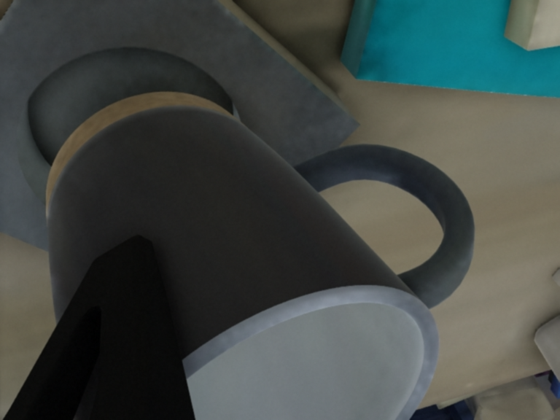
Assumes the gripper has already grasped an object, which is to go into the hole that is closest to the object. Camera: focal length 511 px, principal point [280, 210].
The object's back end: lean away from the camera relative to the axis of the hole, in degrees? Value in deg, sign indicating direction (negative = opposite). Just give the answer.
-3
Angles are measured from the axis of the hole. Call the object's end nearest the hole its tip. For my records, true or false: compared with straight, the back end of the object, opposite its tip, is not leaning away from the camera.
True
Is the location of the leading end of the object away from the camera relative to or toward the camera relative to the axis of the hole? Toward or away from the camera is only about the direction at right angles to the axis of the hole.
away
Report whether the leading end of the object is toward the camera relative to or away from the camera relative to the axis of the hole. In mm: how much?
away, 8 mm
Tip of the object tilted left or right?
Left
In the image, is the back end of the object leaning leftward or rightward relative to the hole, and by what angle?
Rightward, 11°
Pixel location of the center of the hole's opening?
[136, 154]
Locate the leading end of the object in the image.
[158, 189]
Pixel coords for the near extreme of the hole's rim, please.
[129, 45]
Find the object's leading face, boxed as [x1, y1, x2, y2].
[45, 90, 254, 271]
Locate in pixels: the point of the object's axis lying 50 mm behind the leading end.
[201, 279]
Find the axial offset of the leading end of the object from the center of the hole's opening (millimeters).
12 mm
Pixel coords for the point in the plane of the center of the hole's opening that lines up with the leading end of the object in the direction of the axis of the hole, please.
[157, 172]
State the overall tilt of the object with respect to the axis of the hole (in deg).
12°
